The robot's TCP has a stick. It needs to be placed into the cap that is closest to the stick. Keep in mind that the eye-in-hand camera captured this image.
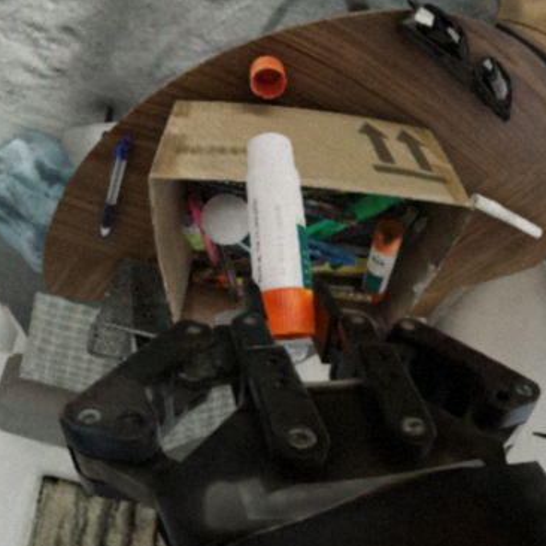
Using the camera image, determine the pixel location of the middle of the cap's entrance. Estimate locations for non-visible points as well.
(268, 82)
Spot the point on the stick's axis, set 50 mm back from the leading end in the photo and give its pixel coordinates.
(278, 233)
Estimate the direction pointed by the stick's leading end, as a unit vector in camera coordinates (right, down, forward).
[-0.03, -0.94, 0.34]
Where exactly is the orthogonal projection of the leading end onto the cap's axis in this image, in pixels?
(276, 152)
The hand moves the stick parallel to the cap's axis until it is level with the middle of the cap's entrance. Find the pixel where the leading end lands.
(262, 78)
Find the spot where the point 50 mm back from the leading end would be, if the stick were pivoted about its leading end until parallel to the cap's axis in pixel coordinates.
(273, 211)
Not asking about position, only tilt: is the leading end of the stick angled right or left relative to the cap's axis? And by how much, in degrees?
Left, 1°
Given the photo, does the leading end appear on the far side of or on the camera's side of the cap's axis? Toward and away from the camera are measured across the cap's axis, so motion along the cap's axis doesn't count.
Camera's side
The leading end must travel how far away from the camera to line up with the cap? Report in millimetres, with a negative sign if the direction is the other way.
4.2
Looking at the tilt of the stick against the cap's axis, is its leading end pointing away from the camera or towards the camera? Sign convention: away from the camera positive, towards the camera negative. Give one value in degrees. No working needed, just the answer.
-20
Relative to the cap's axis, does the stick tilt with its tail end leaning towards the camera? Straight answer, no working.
No
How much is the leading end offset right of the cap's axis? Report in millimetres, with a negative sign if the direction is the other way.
-3.8
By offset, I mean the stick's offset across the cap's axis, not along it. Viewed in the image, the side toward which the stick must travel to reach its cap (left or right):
Right
